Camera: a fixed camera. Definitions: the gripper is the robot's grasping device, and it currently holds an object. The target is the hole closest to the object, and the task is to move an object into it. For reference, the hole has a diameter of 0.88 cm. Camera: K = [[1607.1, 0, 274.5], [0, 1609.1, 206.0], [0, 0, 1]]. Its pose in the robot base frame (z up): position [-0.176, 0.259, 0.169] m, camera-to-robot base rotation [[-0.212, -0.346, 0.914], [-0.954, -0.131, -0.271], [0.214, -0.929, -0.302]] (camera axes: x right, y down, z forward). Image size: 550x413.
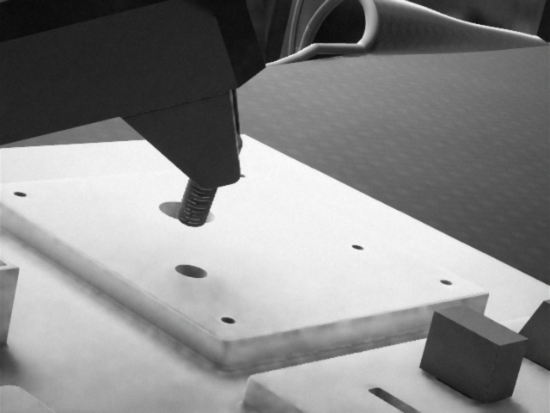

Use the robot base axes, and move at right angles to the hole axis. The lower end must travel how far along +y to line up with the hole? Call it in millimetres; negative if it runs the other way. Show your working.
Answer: Move right ≈ 3.2 mm, along [-0.24, -0.97, 0.00]
Move to the far side ≈ -8.4 mm, along [0.97, -0.24, 0.00]
y: 3.2 × -0.97 + -8.4 × -0.24 = -1.1 mm
Answer: -1.1
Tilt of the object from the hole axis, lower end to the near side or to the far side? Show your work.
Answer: Lower end at (190, 218)
10 mm back along its center line: (201, 189)
If it were straight, that would be at (198, 184)
The difference has a component of 2.8 px to the near side
At about 1.1 px/mm, that's 2.8 / 1.1 = 2.5 mm
Its top leans asin(2.5 / 10) = 14° that way, so its lower end points to the far side
Answer: far side
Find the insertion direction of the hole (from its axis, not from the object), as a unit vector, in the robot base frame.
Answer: [0.00, 0.00, -1.00]
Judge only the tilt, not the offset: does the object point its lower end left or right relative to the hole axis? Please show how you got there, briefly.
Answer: Lower end at (190, 218)
10 mm back along its center line: (201, 189)
If it were straight, that would be at (198, 184)
The difference has a component of 4.1 px right
At about 3.66 px/mm, that's 4.1 / 3.66 = 1.1 mm
Its top leans asin(1.1 / 10) = 6° that way, so its lower end points left
Answer: left
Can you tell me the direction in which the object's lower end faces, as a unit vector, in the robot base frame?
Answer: [0.27, 0.05, -0.96]
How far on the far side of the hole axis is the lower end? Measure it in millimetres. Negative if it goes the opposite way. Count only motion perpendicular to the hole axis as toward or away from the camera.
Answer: +8.4
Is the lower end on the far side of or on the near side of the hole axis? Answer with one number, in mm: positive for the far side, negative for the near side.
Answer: +8.4
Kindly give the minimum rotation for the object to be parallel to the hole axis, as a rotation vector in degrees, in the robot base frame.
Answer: [-3, 16, 0]
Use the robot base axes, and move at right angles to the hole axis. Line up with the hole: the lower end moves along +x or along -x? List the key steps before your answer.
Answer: Move right ≈ 3.2 mm, along [-0.24, -0.97, 0.00]
Move to the far side ≈ -8.4 mm, along [0.97, -0.24, 0.00]
x: 3.2 × -0.24 + -8.4 × 0.97 = -8.9 mm
Answer: -x
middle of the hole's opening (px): (191, 270)
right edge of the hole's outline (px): (207, 274)
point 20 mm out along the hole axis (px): (206, 202)
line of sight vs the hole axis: 70°
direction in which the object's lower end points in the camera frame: [-0.31, 0.79, 0.53]
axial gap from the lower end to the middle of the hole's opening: 11.8 mm
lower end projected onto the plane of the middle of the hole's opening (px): (182, 258)
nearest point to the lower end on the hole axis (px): (200, 231)
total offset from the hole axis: 9.0 mm
